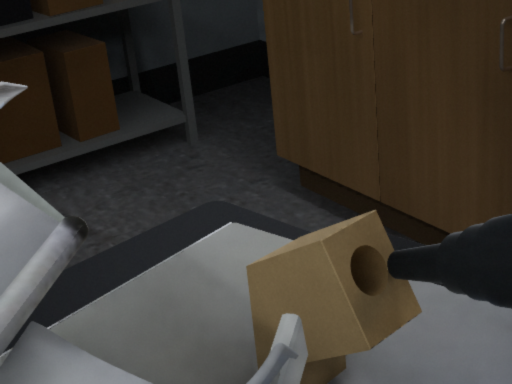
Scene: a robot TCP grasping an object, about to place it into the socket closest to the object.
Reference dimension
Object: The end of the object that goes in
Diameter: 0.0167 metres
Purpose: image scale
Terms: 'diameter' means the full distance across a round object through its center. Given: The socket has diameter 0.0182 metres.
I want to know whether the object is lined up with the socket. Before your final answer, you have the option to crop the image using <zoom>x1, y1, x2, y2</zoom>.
<zoom>252, 80, 512, 340</zoom>
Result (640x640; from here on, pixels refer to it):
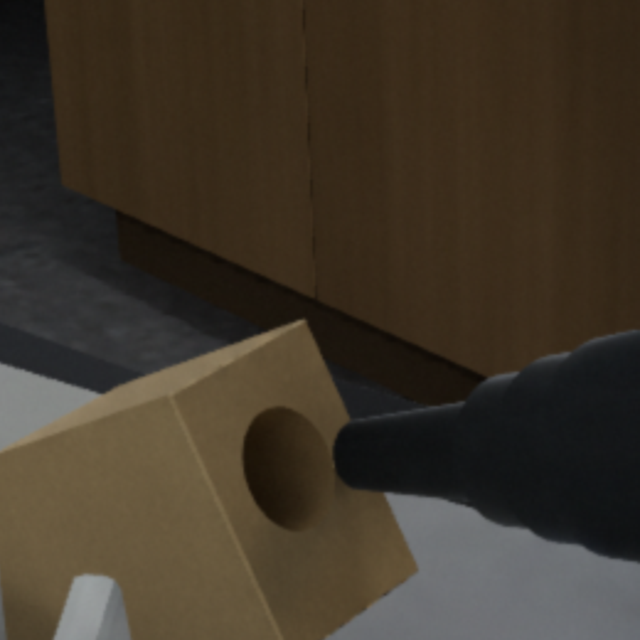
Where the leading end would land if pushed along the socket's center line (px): (325, 464)
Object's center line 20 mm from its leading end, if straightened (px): (466, 423)
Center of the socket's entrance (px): (289, 468)
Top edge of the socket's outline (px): (270, 407)
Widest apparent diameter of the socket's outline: 128 px
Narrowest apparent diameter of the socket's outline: 88 px

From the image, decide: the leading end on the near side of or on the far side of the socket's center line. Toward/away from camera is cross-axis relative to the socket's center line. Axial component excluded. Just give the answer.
Far side

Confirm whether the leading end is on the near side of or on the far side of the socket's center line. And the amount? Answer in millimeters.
7.5 mm to the far side

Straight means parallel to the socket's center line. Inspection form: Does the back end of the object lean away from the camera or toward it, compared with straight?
The back end leans 8° toward the camera.

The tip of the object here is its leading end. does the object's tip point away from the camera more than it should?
yes
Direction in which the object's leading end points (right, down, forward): [-0.53, 0.09, 0.84]
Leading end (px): (359, 454)

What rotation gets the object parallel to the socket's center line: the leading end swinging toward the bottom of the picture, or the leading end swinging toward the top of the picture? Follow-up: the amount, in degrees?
9° down

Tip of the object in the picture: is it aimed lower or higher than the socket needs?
higher
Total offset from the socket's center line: 7.5 mm
